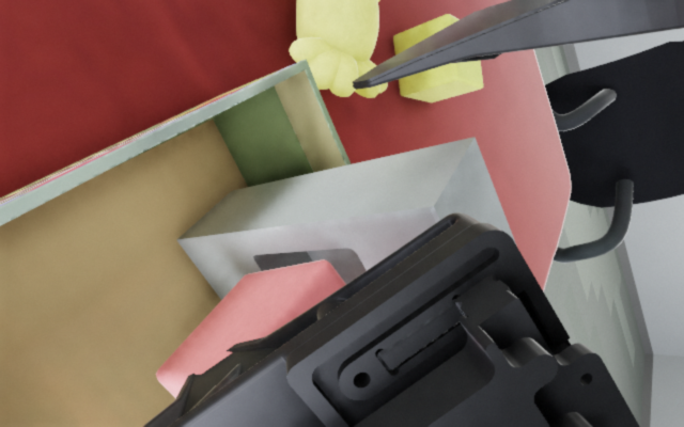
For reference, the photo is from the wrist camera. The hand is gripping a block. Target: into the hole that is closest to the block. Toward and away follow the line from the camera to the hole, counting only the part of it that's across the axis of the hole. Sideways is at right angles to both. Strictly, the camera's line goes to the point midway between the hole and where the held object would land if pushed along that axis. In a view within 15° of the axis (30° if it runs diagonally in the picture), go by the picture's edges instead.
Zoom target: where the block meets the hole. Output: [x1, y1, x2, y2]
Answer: [220, 107, 540, 427]
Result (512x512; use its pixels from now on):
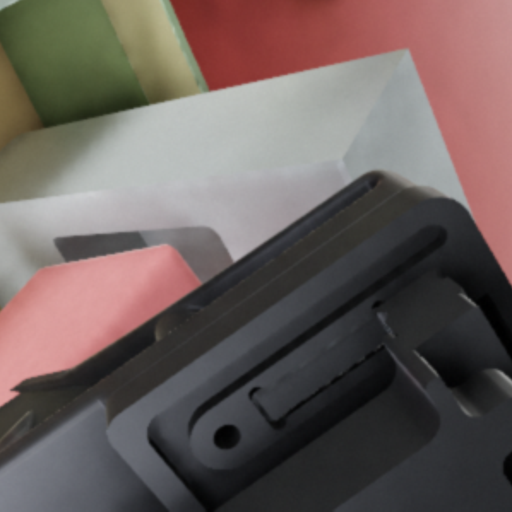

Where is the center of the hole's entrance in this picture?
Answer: (176, 316)

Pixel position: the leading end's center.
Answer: (165, 334)

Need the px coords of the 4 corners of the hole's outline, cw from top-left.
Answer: (49, 237), (213, 225), (313, 401), (149, 384)

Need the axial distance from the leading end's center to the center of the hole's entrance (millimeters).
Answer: 7.4

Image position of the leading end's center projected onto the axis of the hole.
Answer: (164, 335)

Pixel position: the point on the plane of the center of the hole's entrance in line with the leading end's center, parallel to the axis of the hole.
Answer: (178, 315)

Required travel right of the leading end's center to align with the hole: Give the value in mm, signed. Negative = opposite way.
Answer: -0.1

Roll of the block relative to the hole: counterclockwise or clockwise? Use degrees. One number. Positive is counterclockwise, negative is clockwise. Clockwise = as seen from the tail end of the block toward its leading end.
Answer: 8

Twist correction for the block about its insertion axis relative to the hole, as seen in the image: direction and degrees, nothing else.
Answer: clockwise 8°

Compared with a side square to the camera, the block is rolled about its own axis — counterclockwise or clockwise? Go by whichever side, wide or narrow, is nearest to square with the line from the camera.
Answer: Clockwise

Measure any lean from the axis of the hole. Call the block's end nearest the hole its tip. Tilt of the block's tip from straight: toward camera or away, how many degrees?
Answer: Toward, 2°

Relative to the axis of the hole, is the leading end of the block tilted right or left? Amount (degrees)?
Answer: 1° right

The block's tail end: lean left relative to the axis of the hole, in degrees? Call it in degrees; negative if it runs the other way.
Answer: 1
